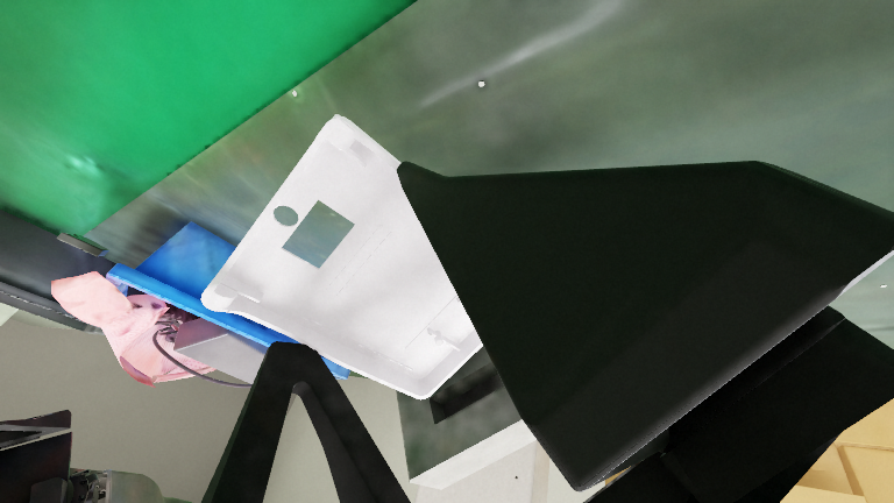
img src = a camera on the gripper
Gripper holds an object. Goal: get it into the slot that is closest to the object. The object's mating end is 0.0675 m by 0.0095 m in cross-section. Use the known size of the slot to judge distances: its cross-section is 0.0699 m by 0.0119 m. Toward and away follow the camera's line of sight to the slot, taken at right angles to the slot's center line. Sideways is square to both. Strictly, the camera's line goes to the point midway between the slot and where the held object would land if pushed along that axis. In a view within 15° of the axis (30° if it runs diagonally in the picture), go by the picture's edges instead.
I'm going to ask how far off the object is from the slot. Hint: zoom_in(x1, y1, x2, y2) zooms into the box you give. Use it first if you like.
zoom_in(220, 23, 700, 503)
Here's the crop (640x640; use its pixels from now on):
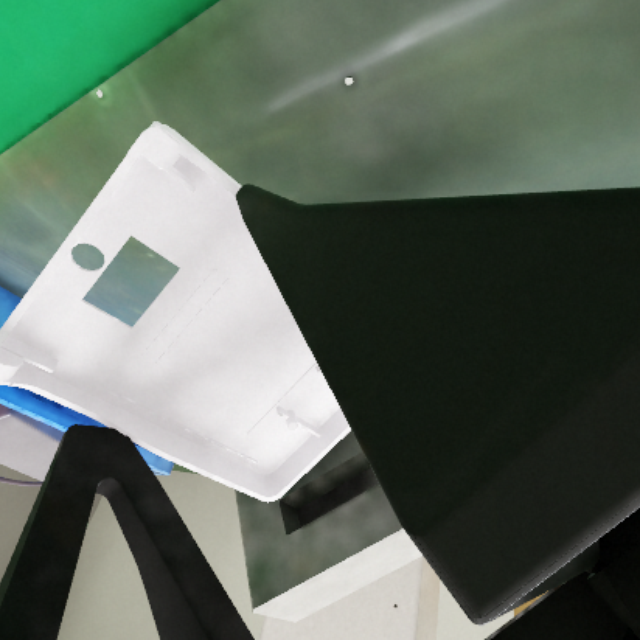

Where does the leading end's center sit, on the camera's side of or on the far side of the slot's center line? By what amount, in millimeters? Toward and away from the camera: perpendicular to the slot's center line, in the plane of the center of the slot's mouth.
far side, 4.5 mm

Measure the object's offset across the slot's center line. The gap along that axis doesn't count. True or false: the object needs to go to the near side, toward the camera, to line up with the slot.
True

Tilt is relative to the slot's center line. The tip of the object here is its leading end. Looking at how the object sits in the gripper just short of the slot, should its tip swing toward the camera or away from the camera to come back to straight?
Its tip should swing 14° away from the camera.

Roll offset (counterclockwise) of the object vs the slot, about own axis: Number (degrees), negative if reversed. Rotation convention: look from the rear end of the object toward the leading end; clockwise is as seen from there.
+5

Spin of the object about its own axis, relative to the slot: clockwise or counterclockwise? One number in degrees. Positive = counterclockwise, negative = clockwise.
+5

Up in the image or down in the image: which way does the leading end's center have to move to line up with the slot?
down

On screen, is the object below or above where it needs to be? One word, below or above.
above
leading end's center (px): [344, 422]
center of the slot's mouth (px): [372, 465]
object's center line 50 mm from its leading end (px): [205, 338]
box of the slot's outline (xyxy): [278, 394, 481, 535]
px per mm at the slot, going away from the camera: 2.9
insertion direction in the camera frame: [0.51, 0.58, 0.63]
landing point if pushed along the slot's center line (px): [371, 447]
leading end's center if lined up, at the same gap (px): [344, 441]
